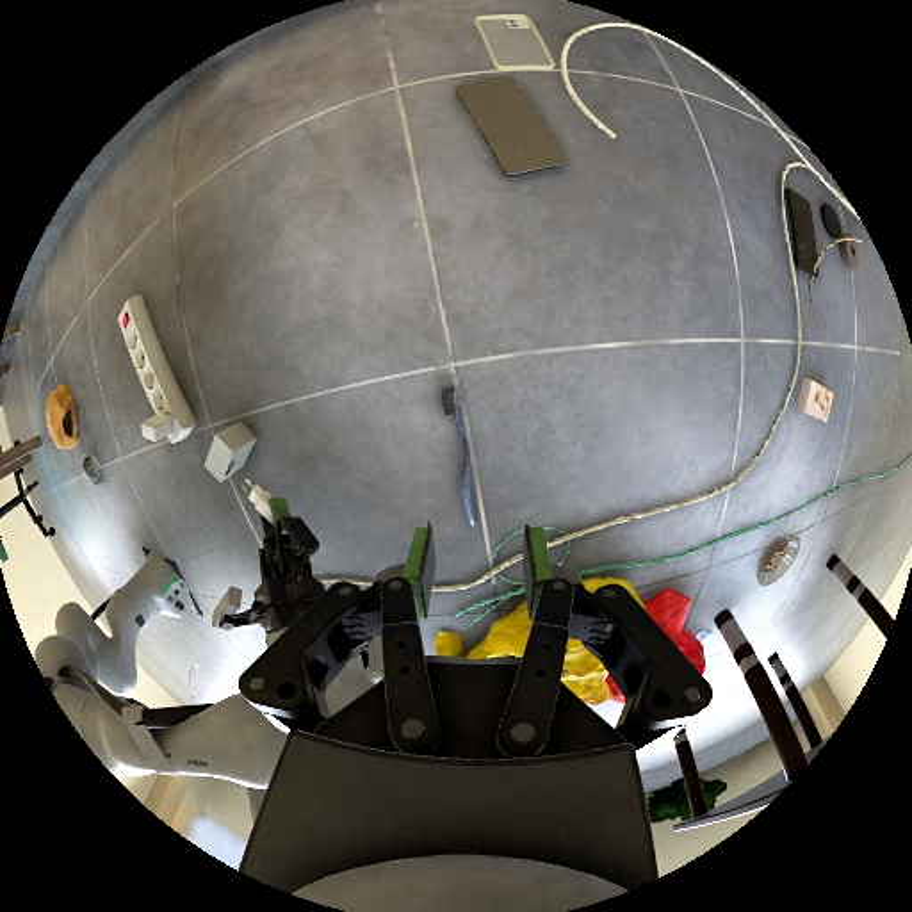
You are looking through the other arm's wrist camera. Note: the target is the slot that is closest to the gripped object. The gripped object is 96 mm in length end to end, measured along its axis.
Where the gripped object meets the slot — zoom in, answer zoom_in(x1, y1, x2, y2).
zoom_in(140, 380, 320, 560)
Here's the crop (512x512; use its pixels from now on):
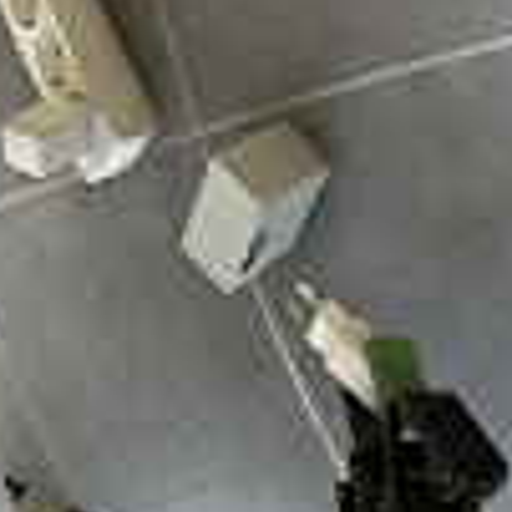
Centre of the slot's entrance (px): (253, 253)
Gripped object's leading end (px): (294, 295)
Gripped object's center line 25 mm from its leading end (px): (329, 329)
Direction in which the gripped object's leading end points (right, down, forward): [-0.72, -0.67, -0.20]
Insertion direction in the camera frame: [-0.73, -0.65, -0.21]
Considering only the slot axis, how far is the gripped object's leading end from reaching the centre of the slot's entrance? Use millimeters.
Can't tell exactly at this size: about 23 to 74 mm. A closer look would help.
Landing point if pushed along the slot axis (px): (250, 251)
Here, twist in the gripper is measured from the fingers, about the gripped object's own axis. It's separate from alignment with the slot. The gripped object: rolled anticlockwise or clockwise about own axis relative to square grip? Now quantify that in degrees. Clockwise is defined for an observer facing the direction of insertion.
Hard to tell from this view: somewhere between 24.0 deg clockwise and 15.0 deg anticlockwise. I'd look again from closer, or from another side.
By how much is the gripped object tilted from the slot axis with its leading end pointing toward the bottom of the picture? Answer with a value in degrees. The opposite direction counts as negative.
-1.3
